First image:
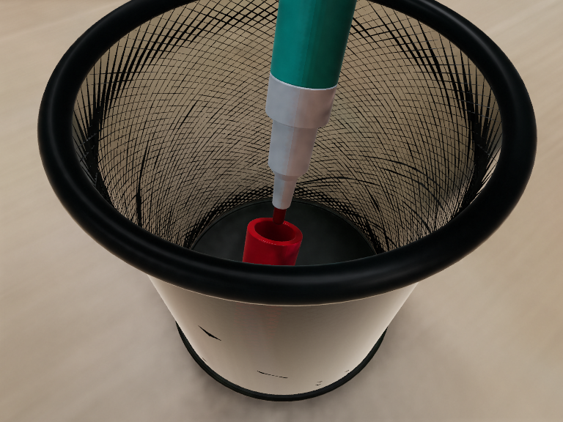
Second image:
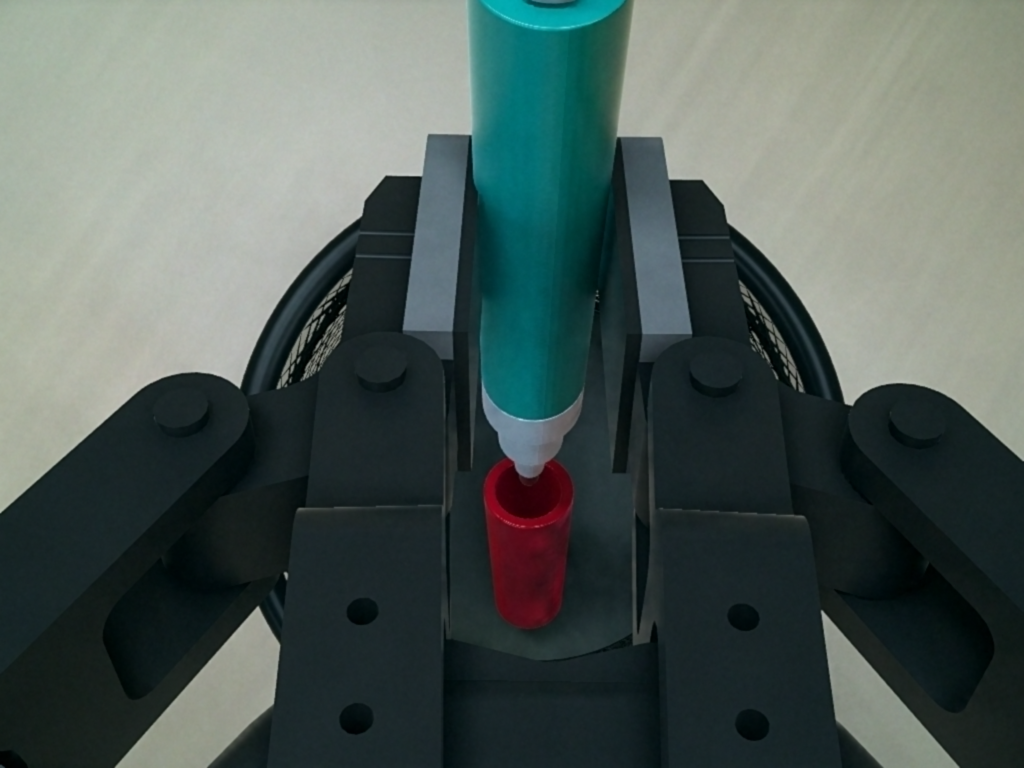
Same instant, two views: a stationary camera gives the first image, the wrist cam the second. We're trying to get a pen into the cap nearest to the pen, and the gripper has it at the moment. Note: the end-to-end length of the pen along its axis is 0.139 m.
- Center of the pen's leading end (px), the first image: (277, 223)
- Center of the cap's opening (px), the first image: (275, 230)
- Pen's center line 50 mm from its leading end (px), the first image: (309, 48)
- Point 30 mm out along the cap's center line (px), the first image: (296, 131)
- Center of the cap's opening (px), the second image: (528, 489)
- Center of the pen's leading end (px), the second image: (528, 479)
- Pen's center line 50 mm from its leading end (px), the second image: (534, 355)
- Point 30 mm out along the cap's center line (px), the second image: (529, 390)
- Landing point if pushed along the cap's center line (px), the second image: (528, 484)
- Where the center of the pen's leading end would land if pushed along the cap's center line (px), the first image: (276, 228)

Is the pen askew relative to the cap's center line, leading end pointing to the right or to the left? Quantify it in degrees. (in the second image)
Left, 1°

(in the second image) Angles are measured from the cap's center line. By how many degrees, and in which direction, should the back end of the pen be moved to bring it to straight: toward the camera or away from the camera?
12°, away from the camera

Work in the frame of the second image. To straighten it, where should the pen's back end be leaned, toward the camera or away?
It should be leaned away from the camera.

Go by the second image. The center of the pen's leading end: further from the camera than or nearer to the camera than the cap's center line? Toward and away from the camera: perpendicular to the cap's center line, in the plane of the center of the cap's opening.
Further

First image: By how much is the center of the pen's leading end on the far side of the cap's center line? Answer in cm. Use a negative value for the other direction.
0.10

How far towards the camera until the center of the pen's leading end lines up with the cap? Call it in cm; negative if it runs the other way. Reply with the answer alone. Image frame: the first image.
0.10

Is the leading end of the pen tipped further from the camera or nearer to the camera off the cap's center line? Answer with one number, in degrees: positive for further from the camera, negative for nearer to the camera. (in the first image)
12

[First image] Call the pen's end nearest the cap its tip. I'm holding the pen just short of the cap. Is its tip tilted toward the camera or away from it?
Away from the camera.
